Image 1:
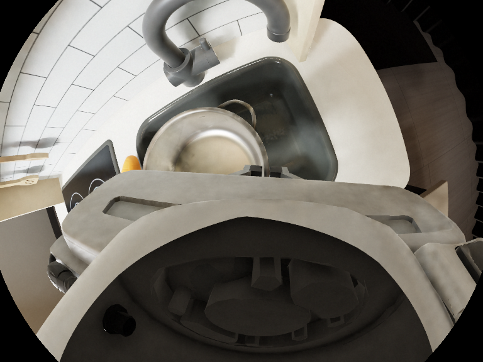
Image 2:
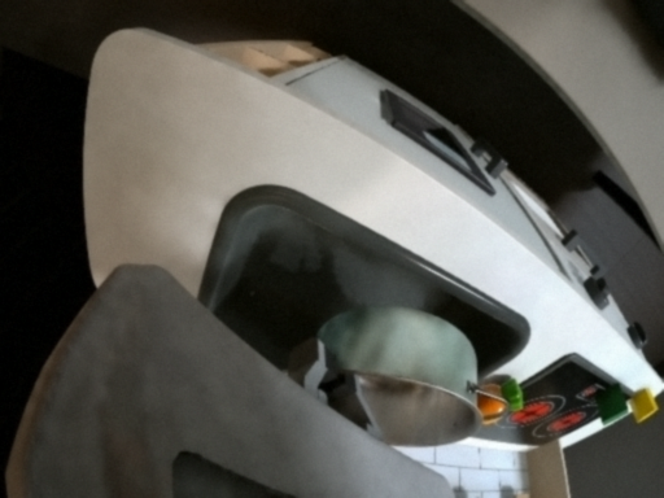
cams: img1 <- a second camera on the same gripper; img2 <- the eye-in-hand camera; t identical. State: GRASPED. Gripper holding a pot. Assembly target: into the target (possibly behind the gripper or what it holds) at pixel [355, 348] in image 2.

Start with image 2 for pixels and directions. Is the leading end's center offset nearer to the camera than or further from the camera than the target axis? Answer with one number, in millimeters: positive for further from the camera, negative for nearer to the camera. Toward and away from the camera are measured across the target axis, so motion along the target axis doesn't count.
-11
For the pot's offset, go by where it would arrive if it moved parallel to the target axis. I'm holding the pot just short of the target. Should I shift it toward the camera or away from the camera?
I should shift it away from the camera.
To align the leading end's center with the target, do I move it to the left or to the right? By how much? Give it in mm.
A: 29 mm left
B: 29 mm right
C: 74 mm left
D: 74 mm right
A
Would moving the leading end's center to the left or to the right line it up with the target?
Left
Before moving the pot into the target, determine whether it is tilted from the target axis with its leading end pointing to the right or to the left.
Right
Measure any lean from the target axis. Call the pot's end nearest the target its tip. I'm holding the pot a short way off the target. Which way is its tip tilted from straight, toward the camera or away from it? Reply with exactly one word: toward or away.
toward
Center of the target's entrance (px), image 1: (222, 148)
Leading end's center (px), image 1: (213, 175)
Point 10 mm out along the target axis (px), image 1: (219, 148)
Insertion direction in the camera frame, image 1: [0.17, -0.13, 0.98]
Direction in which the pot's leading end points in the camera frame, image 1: [0.11, 0.01, 0.99]
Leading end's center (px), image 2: (396, 350)
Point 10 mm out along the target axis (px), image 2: (354, 359)
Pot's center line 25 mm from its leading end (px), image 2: (389, 381)
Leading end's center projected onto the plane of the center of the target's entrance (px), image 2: (396, 340)
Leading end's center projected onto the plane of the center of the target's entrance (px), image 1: (215, 174)
